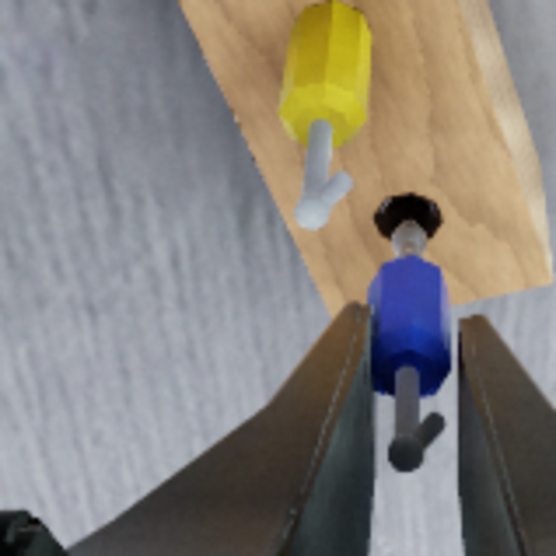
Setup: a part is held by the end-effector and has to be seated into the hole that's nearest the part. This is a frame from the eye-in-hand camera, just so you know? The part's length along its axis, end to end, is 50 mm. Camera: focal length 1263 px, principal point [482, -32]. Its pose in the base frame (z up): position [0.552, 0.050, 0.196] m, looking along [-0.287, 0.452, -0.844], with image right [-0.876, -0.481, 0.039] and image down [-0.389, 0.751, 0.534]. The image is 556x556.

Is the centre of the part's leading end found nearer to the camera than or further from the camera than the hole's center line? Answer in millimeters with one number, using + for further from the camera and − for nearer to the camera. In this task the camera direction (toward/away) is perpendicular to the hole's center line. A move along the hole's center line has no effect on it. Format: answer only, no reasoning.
0.0

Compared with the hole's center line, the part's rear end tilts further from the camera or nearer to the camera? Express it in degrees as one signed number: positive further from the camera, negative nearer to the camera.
-17

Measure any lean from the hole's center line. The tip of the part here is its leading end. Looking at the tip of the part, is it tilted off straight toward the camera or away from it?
Away

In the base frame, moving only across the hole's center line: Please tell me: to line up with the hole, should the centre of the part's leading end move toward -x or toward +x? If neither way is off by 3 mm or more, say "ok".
ok

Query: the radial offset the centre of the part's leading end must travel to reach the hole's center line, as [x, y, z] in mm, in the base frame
[0.2, 0.1, 0.0]

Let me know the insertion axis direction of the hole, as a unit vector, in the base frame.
[0.00, 0.00, -1.00]

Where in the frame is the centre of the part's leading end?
[409, 224]

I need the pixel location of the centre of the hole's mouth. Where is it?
[408, 219]

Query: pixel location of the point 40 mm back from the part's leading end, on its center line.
[407, 403]

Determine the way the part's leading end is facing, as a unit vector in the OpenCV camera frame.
[-0.05, -0.27, 0.96]

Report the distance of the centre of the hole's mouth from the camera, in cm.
17.3 cm

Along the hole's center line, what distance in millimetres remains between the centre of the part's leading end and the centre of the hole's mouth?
1.0 mm

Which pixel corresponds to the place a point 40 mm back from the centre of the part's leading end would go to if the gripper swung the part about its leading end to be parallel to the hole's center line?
[406, 488]

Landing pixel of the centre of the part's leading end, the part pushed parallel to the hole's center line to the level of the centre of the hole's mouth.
[409, 219]

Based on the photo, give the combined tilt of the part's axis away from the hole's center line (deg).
17 deg
